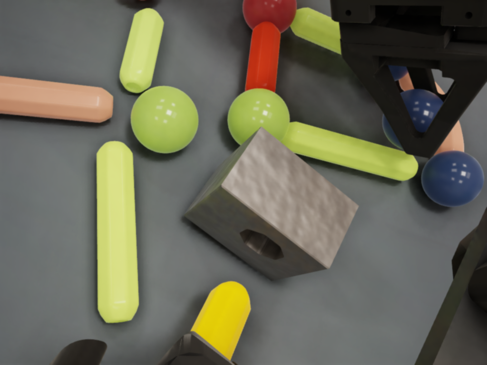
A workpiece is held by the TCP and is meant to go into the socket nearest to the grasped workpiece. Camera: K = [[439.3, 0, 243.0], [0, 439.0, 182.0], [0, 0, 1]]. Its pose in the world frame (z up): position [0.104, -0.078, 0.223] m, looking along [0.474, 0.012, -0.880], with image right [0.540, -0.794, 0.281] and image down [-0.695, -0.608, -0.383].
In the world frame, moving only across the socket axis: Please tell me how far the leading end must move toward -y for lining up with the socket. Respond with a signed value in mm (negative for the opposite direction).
-0.2
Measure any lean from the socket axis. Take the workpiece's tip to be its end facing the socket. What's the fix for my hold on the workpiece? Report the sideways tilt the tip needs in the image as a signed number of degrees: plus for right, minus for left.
4°
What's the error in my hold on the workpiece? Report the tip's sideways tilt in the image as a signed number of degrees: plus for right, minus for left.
-4°
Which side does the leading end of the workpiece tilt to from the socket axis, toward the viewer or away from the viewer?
away
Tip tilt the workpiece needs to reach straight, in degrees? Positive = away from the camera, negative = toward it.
-21°
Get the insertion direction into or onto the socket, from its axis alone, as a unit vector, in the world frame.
[1.00, 0.07, 0.00]
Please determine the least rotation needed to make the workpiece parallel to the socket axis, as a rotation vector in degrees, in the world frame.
[1, -21, -2]
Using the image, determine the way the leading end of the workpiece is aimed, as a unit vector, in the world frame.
[0.93, 0.09, -0.36]
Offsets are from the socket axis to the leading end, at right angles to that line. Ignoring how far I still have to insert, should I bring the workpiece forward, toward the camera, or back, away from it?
I should bring it forward.
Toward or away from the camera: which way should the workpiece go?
Toward the camera
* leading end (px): [235, 289]
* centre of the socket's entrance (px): [261, 244]
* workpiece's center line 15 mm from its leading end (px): [223, 316]
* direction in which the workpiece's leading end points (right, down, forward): [0.33, -0.57, 0.76]
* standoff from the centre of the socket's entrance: 23.9 mm
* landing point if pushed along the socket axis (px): [260, 246]
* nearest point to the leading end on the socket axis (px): [236, 288]
